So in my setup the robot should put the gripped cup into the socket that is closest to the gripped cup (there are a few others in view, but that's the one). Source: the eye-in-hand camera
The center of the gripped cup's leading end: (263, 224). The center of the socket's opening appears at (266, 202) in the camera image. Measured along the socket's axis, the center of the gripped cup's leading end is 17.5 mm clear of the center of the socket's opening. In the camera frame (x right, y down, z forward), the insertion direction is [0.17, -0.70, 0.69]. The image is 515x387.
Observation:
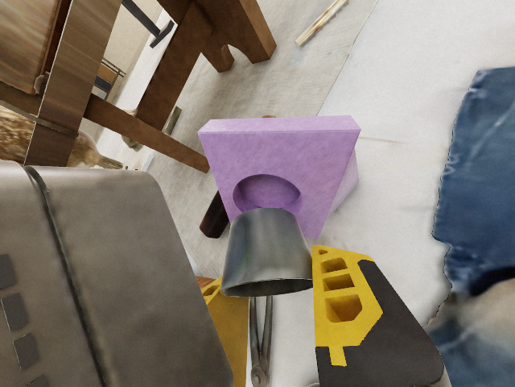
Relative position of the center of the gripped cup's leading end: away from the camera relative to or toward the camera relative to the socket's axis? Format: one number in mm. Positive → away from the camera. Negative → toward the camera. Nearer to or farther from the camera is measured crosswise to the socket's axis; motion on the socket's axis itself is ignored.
7

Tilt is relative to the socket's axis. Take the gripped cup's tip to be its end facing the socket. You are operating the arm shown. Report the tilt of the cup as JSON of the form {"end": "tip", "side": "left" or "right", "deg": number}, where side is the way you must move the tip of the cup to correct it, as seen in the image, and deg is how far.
{"end": "tip", "side": "right", "deg": 14}

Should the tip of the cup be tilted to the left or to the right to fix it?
The tip should be tilted to the right.

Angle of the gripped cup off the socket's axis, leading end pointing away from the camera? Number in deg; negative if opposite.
-4
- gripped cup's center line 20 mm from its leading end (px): (266, 250)
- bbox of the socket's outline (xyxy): [232, 174, 302, 222]
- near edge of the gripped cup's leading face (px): (267, 205)
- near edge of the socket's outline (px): (271, 174)
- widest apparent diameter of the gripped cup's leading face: 65 px
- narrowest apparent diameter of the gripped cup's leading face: 32 px
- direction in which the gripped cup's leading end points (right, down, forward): [-0.07, -0.76, 0.64]
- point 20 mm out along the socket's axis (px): (263, 222)
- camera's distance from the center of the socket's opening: 12.7 cm
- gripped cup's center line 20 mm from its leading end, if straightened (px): (259, 249)
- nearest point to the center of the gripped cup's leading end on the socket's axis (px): (263, 219)
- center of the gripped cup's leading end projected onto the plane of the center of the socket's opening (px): (266, 207)
